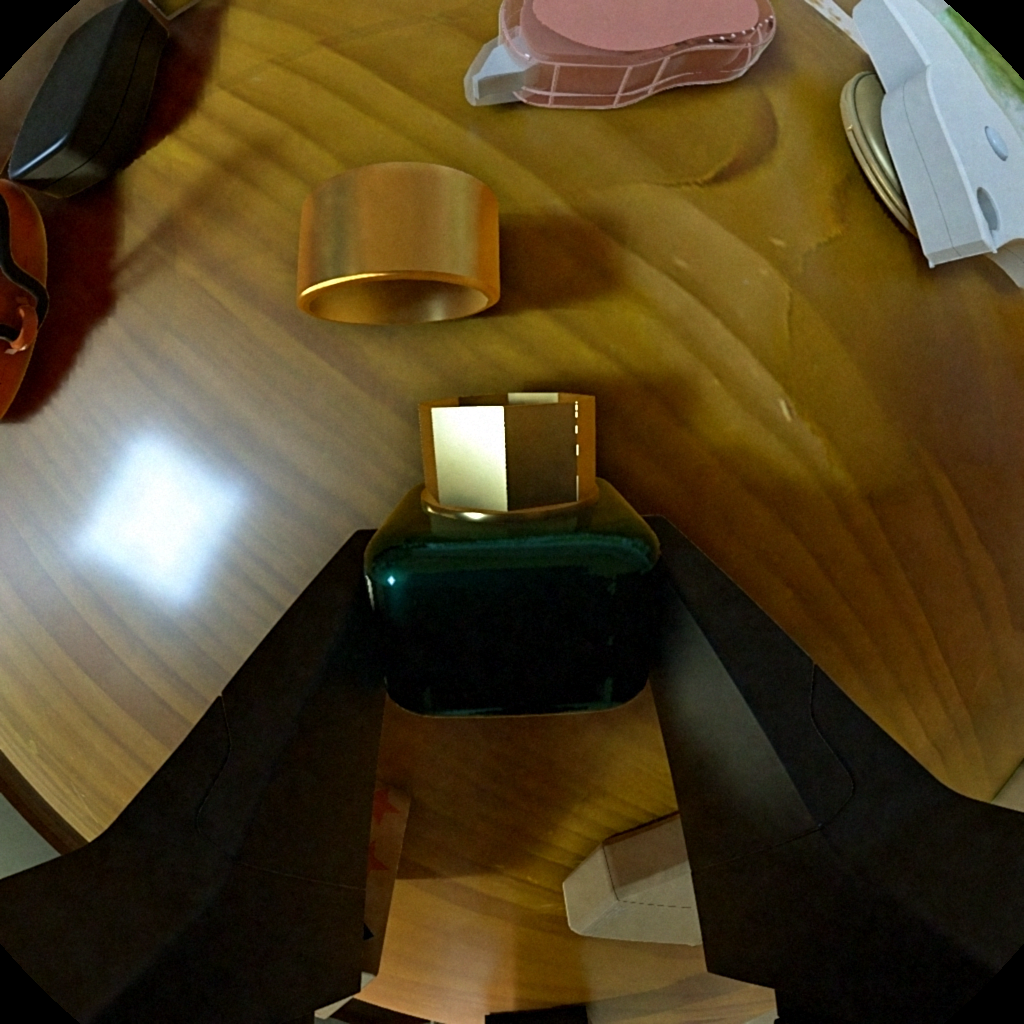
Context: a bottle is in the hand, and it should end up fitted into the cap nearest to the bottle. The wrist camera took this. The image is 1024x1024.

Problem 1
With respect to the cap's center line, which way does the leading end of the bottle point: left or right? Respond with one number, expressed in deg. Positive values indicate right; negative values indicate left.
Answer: -1

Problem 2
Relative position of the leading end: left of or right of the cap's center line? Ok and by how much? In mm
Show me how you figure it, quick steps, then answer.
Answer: Leading end at (506, 396), cap at (397, 305)
Gap along the axis ≈ 14.7 mm
Pushed straight in, it lands at (503, 297)
Its miss has a component of 106.5 px right
Scale that way ≈ 6.83 px/mm
Offset = 106.5 / 6.83 = 15.6 mm
Answer: 15.6 mm right

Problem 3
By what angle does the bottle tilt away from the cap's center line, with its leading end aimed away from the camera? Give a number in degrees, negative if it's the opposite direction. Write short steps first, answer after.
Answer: If it were straight, the bottle would be seen about 87° from end-on
It's seen about 93° from end-on
Its rear end leans 93 - 87 = 6° away from the camera, so its leading end points towards the camera
Answer: -6

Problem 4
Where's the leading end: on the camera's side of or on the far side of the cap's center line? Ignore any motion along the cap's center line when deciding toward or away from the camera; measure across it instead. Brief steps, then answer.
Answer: Leading end at (506, 396), cap at (397, 305)
Gap along the axis ≈ 14.7 mm
Pushed straight in, it lands at (503, 297)
Its miss has a component of 5.3 px towards the camera
Scale that way ≈ 1.67 px/mm
Offset = 5.3 / 1.67 = 3.2 mm
Answer: camera's side
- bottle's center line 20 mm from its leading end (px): (510, 528)
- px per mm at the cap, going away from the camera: 1.7
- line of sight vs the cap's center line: 76 deg
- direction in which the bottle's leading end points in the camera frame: [-0.03, -0.96, -0.29]
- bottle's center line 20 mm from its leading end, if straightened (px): (509, 532)
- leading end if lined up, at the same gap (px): (399, 401)
